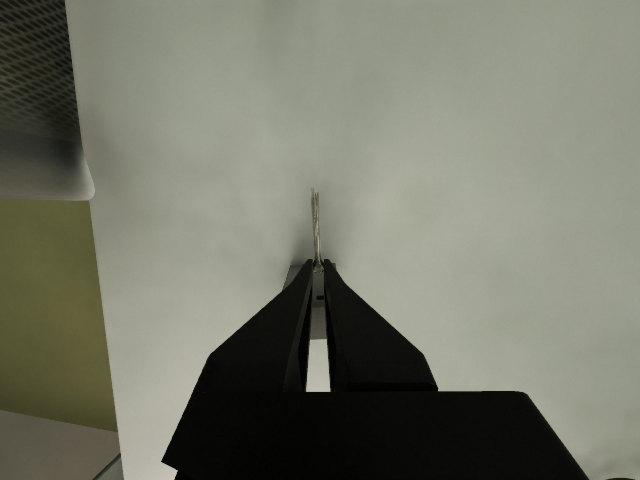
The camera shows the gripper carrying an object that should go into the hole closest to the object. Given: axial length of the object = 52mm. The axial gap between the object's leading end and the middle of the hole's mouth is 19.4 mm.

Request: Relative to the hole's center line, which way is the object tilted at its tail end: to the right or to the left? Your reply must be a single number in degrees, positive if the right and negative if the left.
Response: 1
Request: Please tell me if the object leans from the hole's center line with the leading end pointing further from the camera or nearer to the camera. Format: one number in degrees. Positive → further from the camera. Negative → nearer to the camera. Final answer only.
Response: 14
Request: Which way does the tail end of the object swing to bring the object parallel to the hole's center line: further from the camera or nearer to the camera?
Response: Further
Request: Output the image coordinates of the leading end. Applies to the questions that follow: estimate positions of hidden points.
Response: [318, 272]
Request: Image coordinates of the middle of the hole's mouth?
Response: [322, 297]
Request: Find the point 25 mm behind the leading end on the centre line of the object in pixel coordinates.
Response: [316, 237]
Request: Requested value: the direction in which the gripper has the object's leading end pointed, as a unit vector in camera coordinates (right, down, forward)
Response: [0.03, 0.85, 0.53]
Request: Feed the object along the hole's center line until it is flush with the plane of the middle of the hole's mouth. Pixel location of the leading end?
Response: [320, 299]
